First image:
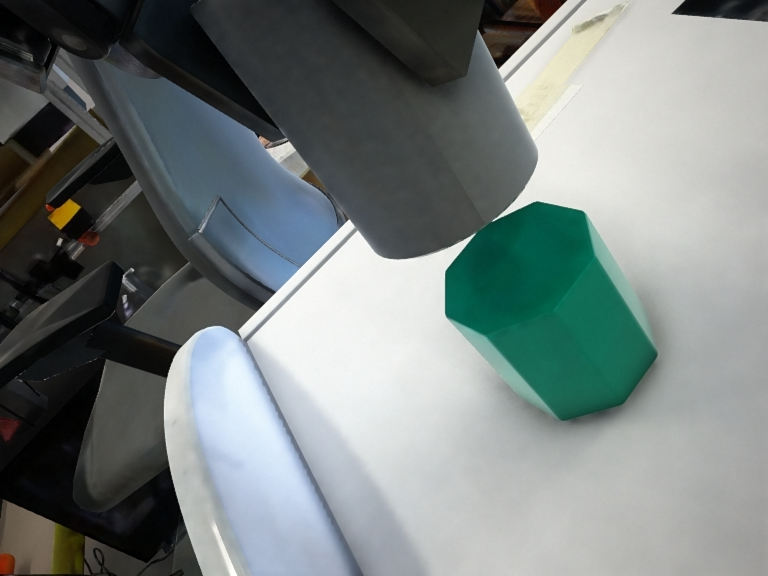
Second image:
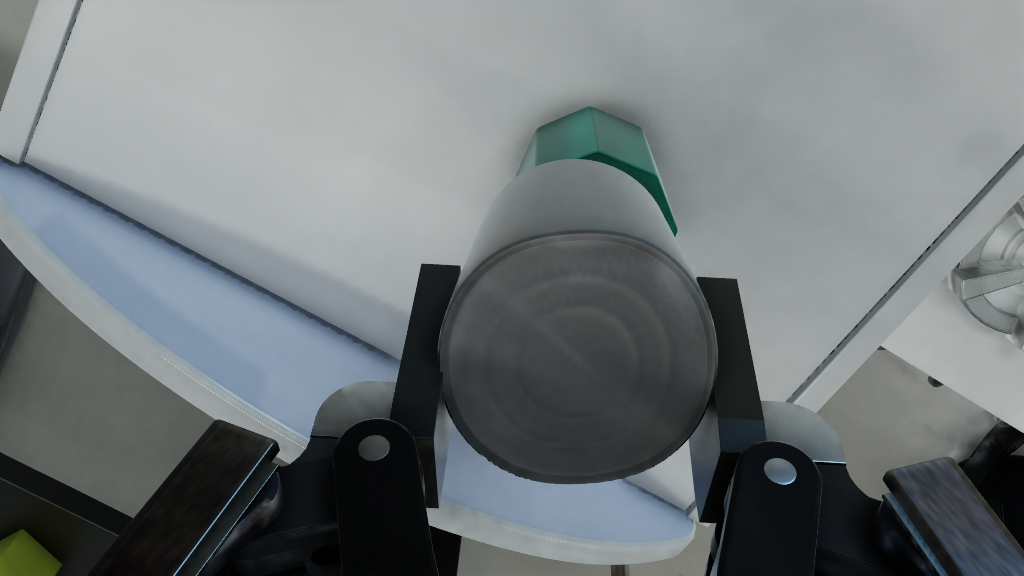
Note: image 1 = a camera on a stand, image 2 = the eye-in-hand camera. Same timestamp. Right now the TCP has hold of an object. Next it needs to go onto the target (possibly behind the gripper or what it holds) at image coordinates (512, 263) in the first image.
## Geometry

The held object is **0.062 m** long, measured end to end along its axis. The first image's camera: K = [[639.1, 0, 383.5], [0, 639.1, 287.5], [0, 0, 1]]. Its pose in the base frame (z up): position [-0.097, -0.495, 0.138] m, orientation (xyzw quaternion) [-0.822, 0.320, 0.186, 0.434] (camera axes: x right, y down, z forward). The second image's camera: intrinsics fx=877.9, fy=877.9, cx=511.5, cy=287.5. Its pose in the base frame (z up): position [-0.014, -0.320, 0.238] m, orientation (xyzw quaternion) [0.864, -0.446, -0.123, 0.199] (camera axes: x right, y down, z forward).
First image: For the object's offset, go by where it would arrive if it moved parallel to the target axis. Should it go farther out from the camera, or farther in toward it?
Farther in toward the camera, 6.5 mm.
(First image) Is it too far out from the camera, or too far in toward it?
Too far out from the camera, 6.5 mm.
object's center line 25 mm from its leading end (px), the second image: (574, 290)
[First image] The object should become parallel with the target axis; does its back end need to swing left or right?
left
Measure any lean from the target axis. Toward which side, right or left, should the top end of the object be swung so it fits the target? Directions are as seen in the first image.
left
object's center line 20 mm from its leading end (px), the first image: (405, 124)
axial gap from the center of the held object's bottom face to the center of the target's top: 20.6 mm
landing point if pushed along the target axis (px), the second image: (570, 218)
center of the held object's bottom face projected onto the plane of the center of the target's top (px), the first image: (495, 254)
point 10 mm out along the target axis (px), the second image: (596, 248)
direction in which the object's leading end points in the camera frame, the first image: [0.54, 0.70, 0.47]
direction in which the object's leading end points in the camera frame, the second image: [0.06, -0.32, 0.95]
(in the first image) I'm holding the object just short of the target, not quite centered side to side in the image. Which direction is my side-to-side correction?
Rightward.
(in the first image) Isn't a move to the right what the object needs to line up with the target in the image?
Yes
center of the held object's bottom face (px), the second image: (573, 254)
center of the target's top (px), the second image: (594, 231)
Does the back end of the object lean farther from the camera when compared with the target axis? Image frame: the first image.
yes
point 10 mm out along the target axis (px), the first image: (491, 236)
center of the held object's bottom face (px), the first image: (451, 197)
